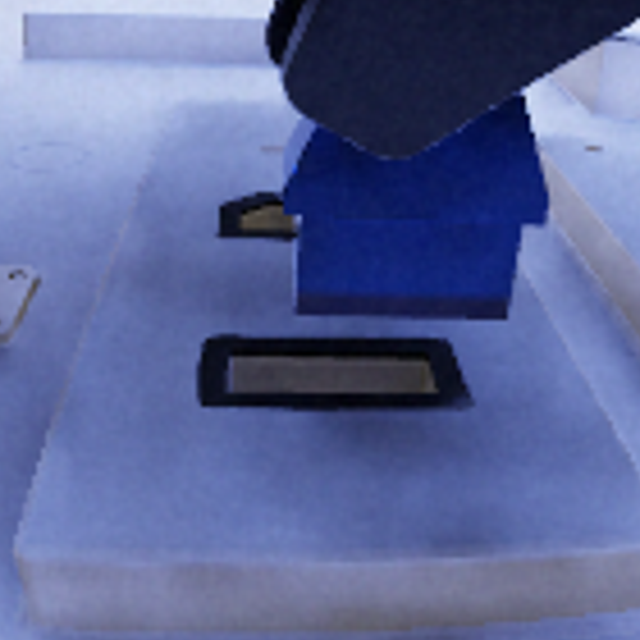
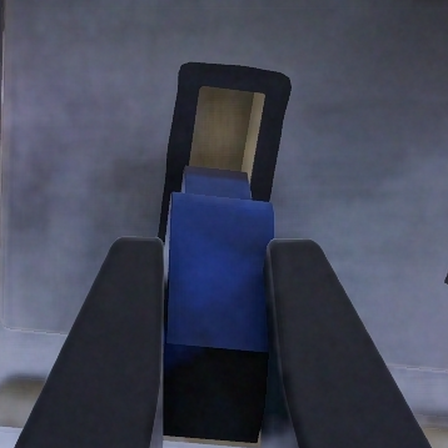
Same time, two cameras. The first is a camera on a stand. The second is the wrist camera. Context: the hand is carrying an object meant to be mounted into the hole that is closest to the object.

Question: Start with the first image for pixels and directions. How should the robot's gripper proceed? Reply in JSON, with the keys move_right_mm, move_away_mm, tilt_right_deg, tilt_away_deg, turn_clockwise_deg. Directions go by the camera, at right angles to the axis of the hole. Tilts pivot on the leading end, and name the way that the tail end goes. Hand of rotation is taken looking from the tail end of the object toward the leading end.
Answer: {"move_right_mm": -5.6, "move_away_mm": 0.6, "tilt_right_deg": -1, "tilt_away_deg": -1, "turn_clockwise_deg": 0}
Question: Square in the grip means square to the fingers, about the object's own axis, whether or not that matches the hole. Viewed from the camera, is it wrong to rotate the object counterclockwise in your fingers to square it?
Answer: No
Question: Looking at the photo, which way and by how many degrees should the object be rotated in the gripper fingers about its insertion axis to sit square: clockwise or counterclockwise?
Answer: counterclockwise, 6°
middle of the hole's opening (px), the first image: (331, 370)
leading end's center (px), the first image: (398, 300)
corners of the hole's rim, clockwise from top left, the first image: (228, 348), (428, 350), (441, 393), (224, 392)
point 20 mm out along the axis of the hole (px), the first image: (344, 165)
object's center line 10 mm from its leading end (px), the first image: (410, 193)
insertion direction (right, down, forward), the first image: [-0.13, 0.90, 0.41]
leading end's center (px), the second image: (204, 245)
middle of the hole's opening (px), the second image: (220, 170)
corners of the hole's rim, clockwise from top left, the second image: (199, 84), (267, 93), (239, 248), (177, 242)
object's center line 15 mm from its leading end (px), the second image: (209, 323)
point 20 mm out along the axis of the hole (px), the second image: (229, 255)
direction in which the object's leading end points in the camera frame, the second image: [-0.03, -0.51, 0.86]
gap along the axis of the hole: 8.3 mm
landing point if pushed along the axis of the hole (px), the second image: (202, 212)
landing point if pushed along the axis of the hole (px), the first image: (391, 378)
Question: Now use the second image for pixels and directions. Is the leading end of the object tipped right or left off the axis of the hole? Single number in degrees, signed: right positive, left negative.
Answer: 0
